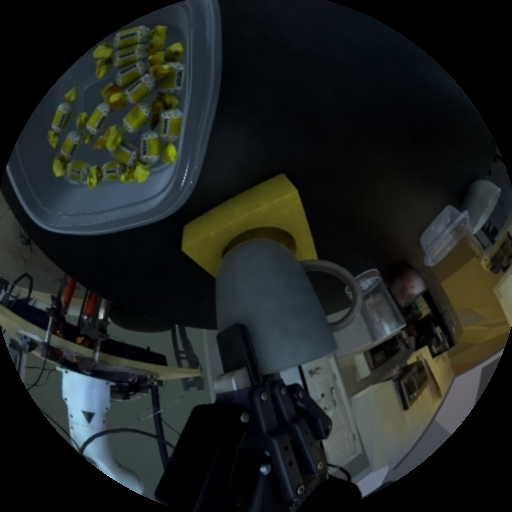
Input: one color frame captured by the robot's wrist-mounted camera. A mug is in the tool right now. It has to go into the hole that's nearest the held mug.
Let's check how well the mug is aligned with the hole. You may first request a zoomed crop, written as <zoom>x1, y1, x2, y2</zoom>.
<zoom>140, 200, 370, 430</zoom>
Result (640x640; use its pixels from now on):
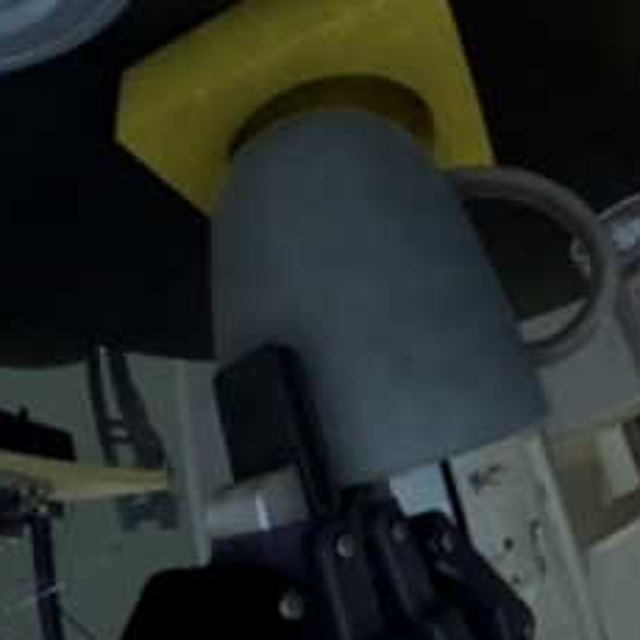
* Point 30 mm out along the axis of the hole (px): (353, 225)
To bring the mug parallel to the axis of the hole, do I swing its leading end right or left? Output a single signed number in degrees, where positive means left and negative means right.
-1
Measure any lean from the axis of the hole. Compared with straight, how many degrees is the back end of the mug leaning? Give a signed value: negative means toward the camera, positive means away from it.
+3°
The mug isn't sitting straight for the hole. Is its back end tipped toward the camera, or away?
Away
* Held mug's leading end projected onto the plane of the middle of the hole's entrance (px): (315, 160)
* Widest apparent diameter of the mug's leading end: 180 px
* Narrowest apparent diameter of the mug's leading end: 107 px
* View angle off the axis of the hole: 51 degrees
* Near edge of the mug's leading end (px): (300, 110)
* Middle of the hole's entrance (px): (334, 158)
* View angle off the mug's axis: 55 degrees
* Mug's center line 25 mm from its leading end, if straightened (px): (332, 226)
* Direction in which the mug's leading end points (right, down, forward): [-0.22, -0.77, 0.60]
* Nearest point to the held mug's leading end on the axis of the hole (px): (337, 167)
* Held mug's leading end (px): (318, 169)
